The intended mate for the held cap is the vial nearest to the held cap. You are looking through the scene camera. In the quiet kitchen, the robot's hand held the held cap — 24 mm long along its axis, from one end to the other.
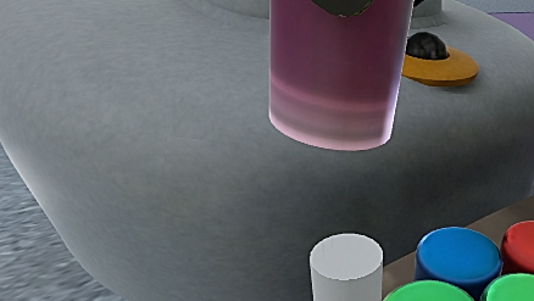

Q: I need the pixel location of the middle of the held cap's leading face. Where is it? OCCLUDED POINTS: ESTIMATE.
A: (333, 122)
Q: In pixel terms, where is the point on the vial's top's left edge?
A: (309, 257)
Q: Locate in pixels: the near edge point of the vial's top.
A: (348, 280)
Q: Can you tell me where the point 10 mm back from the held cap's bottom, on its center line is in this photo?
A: (339, 55)
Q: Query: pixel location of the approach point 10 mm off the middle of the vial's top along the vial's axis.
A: (346, 210)
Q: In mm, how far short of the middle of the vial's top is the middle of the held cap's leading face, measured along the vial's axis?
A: 25.4 mm
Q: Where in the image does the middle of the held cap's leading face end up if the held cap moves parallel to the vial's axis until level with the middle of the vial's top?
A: (338, 252)
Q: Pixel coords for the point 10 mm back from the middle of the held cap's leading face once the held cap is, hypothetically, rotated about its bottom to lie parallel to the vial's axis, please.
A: (330, 54)
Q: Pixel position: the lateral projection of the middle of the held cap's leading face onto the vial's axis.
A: (343, 126)
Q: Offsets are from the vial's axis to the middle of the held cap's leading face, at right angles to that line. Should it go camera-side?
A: Yes.
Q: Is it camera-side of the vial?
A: No.
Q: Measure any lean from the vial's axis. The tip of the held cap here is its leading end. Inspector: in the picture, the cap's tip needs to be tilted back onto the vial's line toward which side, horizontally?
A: Right
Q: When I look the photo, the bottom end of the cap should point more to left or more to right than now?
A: right
